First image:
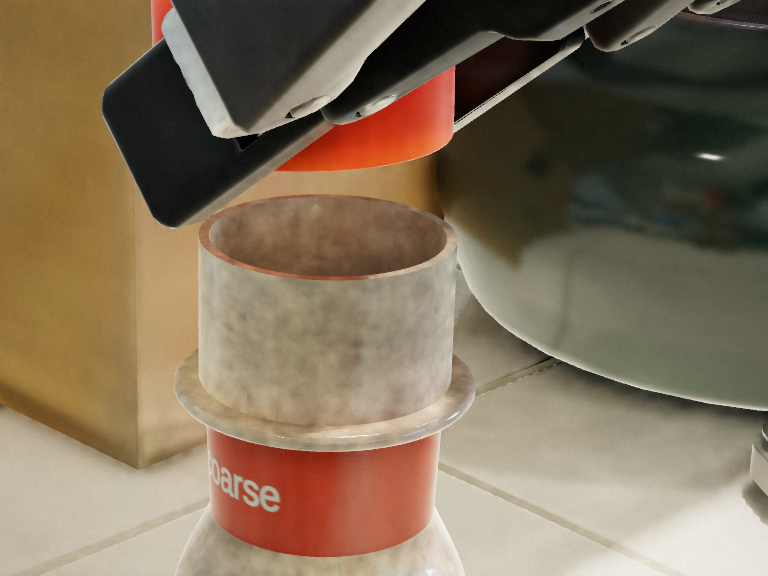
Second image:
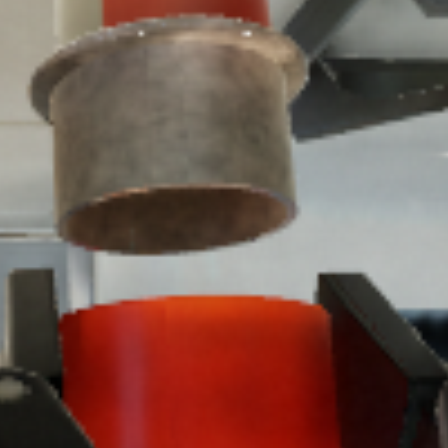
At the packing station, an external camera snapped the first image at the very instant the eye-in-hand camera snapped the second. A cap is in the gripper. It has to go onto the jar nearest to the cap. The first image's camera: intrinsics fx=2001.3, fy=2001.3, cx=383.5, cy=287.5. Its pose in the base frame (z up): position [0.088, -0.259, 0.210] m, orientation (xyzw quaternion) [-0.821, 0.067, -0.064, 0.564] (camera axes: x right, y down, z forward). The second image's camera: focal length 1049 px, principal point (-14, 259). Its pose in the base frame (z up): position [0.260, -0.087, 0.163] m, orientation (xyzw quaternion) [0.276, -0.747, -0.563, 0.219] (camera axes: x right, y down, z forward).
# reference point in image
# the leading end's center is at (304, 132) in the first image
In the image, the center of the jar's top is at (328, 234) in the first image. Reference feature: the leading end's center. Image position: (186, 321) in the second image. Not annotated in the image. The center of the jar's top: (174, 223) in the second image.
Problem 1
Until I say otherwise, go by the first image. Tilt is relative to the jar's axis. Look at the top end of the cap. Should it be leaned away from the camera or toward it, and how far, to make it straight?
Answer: Toward the camera, 2 degrees
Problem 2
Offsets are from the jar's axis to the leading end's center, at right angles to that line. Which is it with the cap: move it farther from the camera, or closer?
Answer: Move it closer to the camera, 1.1 mm.
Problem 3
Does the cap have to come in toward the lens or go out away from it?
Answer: in
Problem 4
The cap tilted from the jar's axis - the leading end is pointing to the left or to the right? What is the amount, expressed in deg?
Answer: Right, 1 degree
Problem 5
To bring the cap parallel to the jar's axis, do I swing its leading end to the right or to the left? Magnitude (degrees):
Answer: Left, 1 degree
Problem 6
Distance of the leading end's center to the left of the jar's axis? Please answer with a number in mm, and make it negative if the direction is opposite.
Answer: 3.7
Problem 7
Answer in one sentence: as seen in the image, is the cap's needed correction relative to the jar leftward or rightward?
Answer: Its needed correction is rightward.
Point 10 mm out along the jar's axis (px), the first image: (329, 168)
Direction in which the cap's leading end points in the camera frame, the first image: [-0.01, 0.94, 0.33]
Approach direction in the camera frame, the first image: [-0.03, 0.93, 0.36]
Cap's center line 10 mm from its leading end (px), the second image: (189, 384)
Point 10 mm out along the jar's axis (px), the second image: (178, 284)
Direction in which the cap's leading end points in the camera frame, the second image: [-0.01, -0.97, 0.24]
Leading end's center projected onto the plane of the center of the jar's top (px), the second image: (180, 229)
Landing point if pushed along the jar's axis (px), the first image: (303, 231)
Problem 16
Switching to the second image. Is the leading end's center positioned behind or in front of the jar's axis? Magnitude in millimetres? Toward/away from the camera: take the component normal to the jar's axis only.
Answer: Behind, 3.8 mm
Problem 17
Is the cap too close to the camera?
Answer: No.
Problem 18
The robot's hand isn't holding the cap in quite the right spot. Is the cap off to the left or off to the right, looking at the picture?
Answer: It's off to the right.
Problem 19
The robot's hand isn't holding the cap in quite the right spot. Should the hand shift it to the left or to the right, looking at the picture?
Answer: It should shift it to the left.
